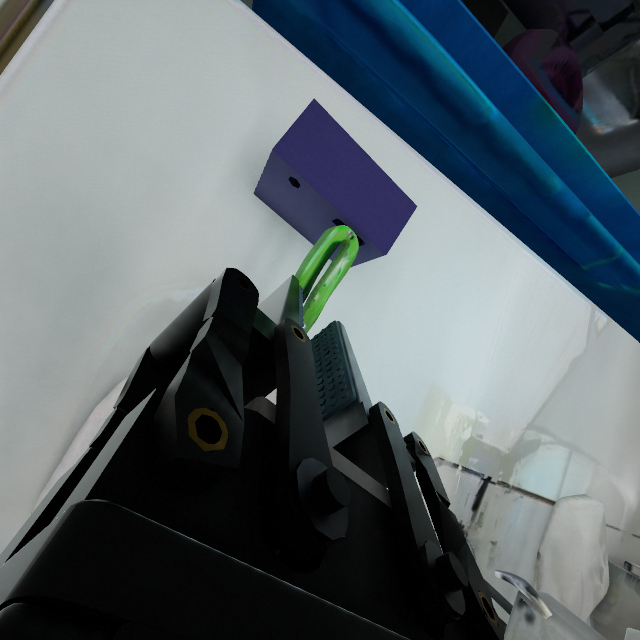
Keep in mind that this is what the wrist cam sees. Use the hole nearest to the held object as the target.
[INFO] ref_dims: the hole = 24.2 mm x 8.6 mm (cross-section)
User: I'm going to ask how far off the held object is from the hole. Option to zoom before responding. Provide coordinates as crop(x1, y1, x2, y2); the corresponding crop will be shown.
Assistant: crop(250, 180, 440, 370)
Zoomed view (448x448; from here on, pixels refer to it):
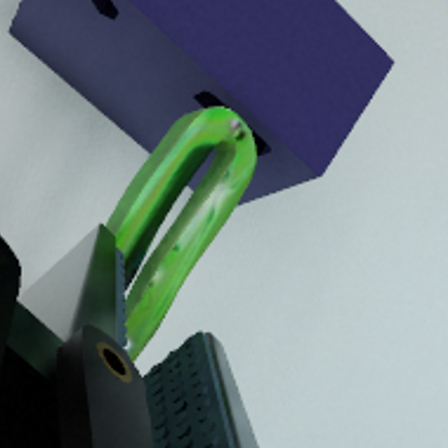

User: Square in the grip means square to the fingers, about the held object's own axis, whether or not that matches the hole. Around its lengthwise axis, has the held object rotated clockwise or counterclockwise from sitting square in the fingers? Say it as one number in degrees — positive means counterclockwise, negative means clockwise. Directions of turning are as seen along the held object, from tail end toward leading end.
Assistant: -8

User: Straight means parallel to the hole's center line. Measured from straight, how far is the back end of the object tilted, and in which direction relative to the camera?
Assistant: 3°, toward the camera

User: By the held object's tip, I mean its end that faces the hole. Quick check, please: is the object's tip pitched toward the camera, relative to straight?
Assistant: No

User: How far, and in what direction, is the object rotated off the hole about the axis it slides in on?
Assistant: 14 degrees clockwise

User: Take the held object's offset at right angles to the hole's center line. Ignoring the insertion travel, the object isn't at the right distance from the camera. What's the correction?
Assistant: Move it farther from the camera.

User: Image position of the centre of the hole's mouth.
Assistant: [233, 123]

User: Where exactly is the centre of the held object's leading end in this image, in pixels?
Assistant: [234, 121]

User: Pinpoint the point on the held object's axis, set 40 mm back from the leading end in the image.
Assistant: [149, 251]

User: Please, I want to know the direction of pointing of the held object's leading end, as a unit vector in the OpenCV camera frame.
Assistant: [0.51, -0.82, 0.27]

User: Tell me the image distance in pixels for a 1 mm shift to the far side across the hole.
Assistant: 1.9

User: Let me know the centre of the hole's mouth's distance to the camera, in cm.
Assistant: 19.6 cm

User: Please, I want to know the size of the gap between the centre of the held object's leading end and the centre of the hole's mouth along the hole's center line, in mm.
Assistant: 6 mm

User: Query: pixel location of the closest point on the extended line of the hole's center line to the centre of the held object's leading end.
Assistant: [220, 142]

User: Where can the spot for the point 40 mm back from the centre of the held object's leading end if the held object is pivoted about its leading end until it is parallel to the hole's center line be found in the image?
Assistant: [145, 252]

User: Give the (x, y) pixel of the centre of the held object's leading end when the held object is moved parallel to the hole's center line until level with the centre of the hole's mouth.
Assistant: [248, 102]

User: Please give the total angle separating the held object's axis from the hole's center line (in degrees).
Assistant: 3 deg
